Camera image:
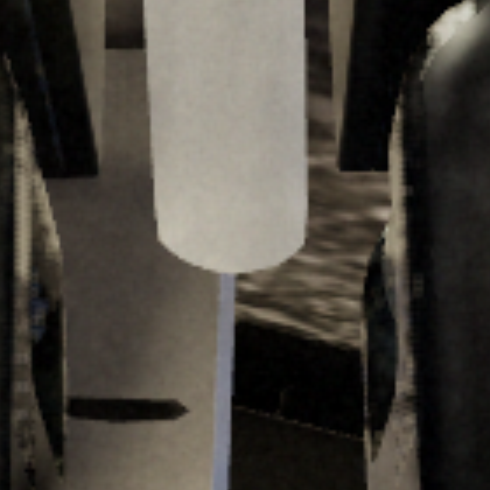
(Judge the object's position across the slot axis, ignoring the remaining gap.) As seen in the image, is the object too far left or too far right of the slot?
Too far right
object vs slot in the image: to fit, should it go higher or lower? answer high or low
low
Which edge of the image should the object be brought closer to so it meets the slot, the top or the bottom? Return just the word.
bottom
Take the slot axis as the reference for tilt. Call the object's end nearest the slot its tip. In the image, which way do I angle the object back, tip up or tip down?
Tip up
